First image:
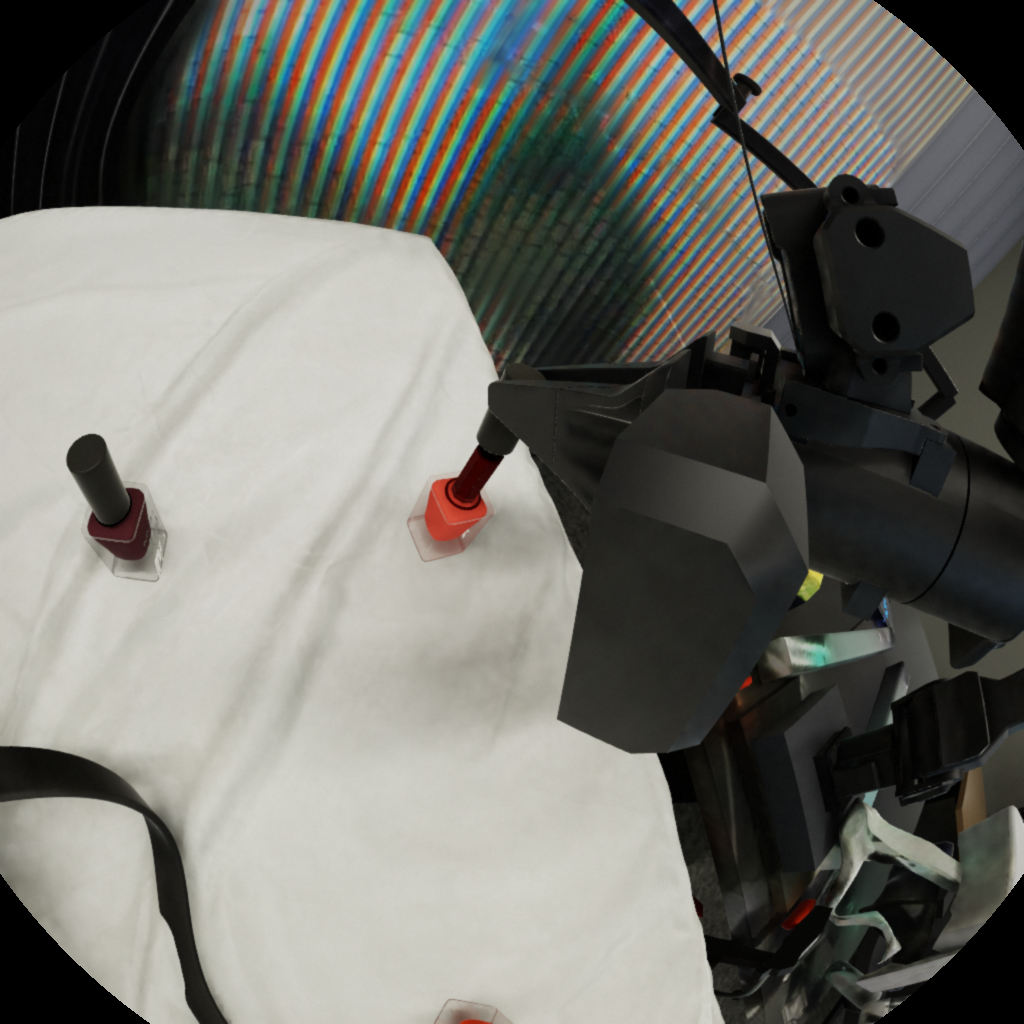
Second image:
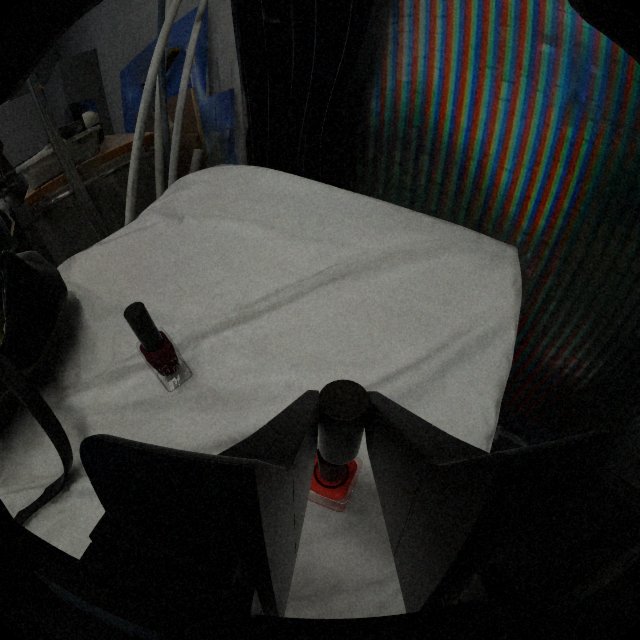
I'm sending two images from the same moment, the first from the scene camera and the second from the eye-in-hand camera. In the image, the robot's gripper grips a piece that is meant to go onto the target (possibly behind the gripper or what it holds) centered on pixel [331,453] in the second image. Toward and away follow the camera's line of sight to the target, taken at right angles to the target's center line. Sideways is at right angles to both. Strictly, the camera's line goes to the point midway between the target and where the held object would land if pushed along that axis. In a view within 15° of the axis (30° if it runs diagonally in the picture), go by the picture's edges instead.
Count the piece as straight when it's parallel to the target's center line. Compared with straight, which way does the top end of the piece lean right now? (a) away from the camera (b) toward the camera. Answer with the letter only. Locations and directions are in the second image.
a

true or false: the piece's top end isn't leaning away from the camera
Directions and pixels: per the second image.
false

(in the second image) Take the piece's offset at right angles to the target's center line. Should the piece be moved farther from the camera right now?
No

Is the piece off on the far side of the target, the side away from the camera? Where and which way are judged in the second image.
Yes

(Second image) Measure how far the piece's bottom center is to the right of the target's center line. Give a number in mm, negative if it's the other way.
+3.0

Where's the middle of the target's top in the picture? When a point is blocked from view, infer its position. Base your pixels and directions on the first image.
(490, 452)

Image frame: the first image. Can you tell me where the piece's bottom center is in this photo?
(495, 441)

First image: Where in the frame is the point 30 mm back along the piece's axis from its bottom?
(522, 385)

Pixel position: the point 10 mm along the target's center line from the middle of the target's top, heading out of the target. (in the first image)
(500, 437)

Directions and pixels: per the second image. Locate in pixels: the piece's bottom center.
(339, 446)

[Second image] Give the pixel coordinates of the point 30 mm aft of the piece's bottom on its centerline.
(343, 406)

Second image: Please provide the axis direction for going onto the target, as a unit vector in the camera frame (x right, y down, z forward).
[0.03, 0.69, 0.72]

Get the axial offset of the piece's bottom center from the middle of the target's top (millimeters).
3.6 mm

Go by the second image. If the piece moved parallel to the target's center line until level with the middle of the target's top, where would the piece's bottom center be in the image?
(338, 449)

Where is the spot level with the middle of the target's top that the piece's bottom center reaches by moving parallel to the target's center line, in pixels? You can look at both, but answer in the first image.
(491, 446)

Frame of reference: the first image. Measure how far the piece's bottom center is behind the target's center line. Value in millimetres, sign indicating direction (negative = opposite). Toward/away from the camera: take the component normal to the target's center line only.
+3.4

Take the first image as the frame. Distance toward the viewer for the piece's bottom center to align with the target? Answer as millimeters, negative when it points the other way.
+3.4
